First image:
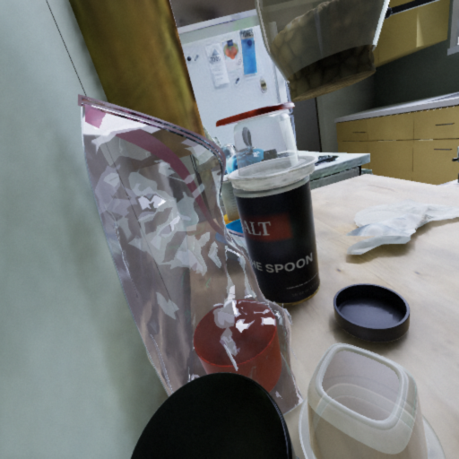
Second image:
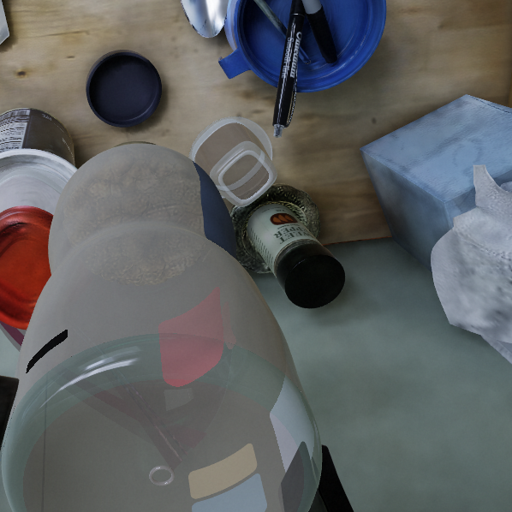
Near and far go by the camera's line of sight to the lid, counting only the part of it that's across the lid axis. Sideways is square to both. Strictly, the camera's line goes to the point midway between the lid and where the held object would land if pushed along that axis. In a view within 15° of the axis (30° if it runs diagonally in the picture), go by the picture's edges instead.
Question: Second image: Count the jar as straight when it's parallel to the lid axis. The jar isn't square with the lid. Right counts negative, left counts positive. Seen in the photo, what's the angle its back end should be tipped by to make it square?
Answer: -5°
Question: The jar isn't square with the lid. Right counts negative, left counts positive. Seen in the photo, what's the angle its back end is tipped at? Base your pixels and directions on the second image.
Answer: 5°
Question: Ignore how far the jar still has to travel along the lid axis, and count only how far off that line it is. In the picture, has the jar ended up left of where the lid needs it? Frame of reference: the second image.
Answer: Yes
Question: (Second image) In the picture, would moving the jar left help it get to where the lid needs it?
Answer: No
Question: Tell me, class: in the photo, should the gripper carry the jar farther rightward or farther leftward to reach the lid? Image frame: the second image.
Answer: It should carry it farther rightward.
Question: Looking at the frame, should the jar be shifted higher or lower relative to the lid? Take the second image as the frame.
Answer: Higher
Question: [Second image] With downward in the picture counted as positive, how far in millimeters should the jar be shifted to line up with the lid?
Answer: -13.7 mm
